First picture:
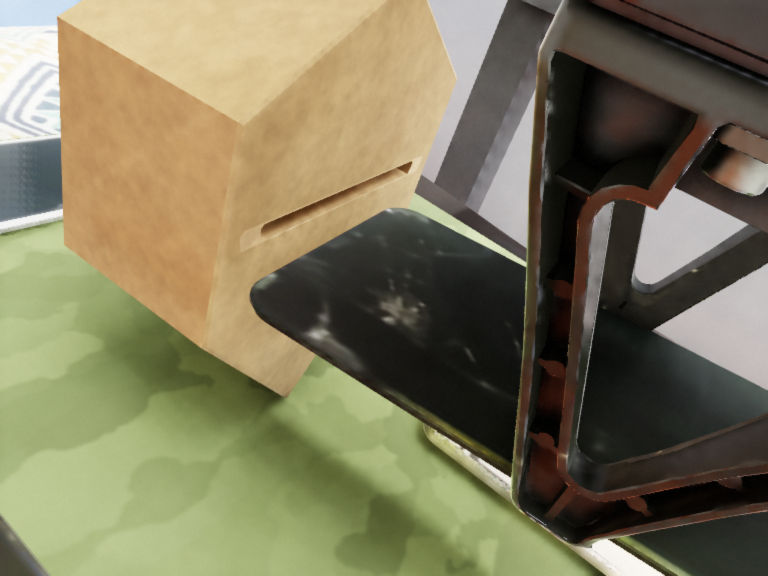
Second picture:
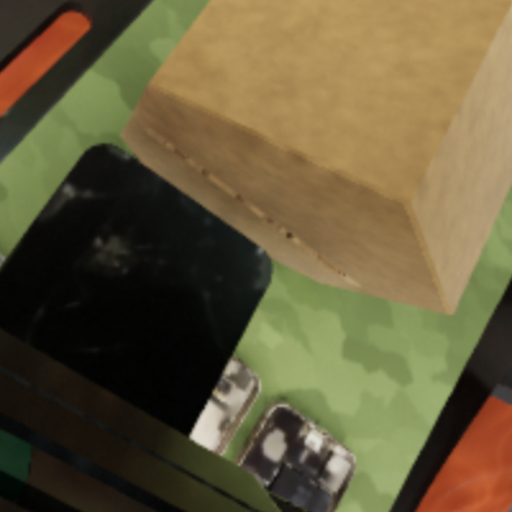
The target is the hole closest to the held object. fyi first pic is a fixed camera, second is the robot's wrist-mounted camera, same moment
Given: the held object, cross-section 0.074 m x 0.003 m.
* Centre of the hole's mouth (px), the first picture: (349, 194)
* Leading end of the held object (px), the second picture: (193, 200)
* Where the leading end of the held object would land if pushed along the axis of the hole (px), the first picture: (305, 226)
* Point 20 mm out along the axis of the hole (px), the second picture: (225, 264)
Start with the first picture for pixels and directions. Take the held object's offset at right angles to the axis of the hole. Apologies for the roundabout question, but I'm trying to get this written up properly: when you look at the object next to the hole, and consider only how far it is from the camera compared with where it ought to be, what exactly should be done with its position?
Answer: Move it farther from the camera
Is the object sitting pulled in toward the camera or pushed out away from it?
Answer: Pulled in toward the camera, 14 mm.
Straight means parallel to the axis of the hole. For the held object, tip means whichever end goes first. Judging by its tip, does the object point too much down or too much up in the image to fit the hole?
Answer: down
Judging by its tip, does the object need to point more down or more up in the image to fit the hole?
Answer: up
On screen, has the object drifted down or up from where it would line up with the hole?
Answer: Down
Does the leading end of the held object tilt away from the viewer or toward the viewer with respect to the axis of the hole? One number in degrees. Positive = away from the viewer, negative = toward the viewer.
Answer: 0.5
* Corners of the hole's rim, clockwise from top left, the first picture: (261, 225), (413, 160), (408, 173), (258, 242)
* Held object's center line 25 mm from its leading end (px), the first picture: (412, 287)
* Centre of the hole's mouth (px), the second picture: (257, 211)
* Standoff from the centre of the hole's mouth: 9 mm
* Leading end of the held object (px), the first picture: (331, 242)
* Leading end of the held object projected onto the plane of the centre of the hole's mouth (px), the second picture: (207, 178)
